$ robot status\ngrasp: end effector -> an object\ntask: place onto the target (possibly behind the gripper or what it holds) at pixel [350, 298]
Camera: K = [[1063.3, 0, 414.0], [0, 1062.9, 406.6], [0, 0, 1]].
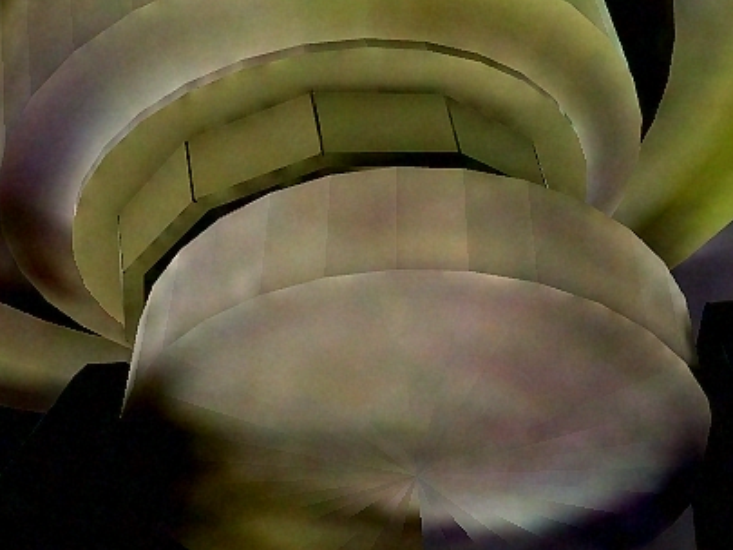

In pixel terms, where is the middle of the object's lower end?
(415, 380)
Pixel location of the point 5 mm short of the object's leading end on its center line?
(416, 435)
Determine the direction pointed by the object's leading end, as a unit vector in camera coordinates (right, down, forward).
[-0.01, -0.80, 0.61]
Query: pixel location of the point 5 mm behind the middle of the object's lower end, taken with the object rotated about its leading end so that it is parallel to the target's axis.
(428, 441)
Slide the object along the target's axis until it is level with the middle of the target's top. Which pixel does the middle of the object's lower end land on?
(396, 290)
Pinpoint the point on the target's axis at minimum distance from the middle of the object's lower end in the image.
(368, 389)
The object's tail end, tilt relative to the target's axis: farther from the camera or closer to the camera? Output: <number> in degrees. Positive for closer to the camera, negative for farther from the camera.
12
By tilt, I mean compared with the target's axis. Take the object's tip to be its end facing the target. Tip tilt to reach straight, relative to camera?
12° toward the camera.
